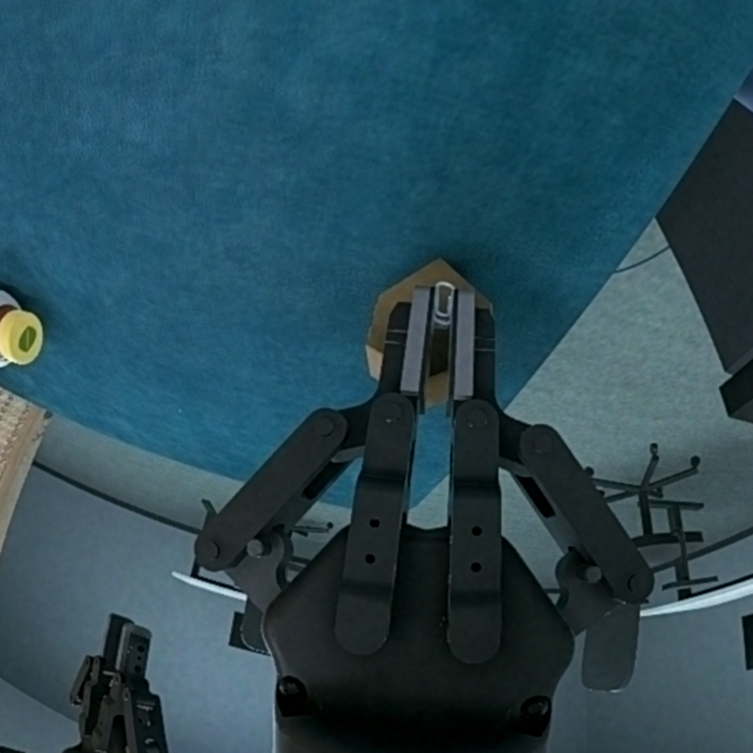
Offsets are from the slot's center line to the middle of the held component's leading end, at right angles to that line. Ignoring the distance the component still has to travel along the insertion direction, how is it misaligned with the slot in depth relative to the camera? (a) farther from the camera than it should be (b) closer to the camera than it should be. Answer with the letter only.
b

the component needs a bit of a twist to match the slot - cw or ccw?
ccw

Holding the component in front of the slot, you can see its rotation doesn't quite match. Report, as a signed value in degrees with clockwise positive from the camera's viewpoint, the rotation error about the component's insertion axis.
+11 degrees

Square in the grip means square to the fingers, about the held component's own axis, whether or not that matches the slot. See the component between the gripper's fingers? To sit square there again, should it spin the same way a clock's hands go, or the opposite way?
It should spin the opposite way to a clock's hands, by 11°.

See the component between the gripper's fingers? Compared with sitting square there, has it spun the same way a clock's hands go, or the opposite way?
It has spun the same way as a clock's hands, by 11°.

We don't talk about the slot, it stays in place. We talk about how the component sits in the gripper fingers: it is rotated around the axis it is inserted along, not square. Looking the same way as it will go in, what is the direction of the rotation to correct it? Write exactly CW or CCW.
CCW

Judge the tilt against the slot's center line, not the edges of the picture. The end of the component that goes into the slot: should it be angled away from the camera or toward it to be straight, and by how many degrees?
Toward the camera, 16°

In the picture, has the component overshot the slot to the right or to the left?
It has overshot to the right.

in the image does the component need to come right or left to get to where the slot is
left

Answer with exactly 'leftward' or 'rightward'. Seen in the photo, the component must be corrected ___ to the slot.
leftward
